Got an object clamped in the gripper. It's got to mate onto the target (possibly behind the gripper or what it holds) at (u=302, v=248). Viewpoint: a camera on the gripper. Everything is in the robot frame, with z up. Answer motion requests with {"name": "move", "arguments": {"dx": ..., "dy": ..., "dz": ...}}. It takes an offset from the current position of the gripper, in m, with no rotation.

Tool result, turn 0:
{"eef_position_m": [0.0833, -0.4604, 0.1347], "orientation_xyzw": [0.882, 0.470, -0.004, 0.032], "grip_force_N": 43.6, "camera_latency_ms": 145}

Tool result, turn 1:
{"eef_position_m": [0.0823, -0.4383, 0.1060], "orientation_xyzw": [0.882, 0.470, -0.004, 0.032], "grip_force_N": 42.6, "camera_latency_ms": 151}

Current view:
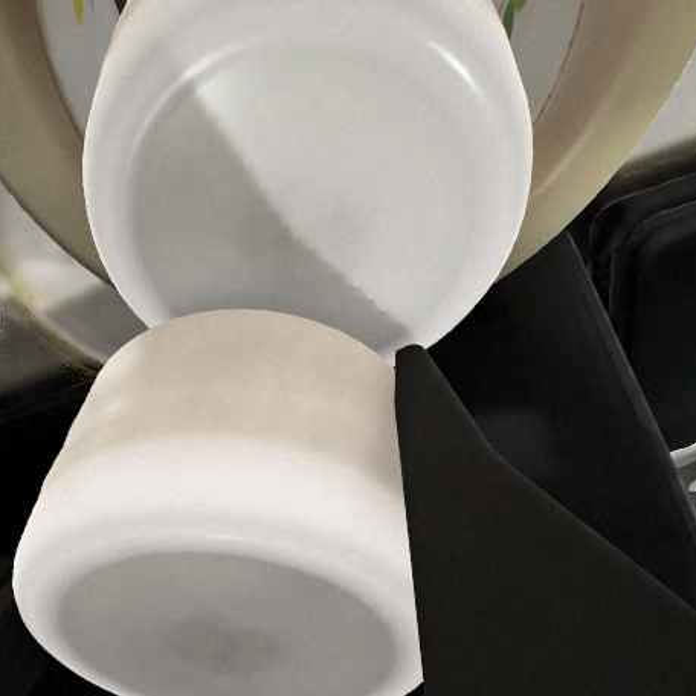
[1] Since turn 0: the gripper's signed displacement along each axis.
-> [-0.0010, 0.0221, -0.0287]
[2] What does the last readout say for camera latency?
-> 151 ms
